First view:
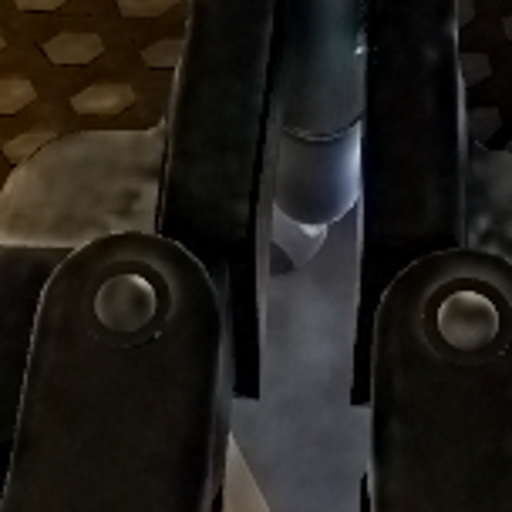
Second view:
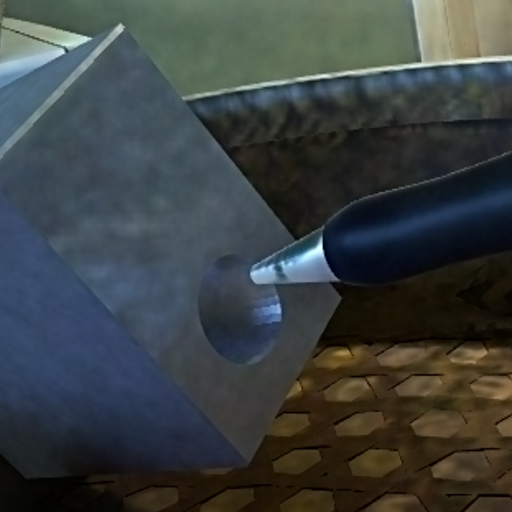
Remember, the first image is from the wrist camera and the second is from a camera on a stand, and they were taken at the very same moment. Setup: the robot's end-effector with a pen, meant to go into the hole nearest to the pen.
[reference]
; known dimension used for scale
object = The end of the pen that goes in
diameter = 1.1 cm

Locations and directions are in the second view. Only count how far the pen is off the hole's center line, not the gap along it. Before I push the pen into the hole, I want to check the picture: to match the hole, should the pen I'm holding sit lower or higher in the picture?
lower
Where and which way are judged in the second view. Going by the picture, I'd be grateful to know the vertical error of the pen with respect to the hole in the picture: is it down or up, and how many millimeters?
Up, 4.1 mm
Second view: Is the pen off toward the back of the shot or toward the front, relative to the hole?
Toward the front
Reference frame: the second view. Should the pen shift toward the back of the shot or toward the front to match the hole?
Toward the back
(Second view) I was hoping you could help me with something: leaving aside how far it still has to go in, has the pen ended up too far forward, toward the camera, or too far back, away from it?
forward
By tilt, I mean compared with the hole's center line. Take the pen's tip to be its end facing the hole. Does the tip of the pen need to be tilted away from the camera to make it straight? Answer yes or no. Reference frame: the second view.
yes
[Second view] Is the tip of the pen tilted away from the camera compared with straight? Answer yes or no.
no
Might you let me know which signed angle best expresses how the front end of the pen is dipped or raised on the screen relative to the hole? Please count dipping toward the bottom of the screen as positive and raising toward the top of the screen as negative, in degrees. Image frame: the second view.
+2°
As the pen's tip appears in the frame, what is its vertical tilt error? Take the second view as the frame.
Tip tilted down
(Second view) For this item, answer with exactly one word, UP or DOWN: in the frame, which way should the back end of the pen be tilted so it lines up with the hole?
DOWN
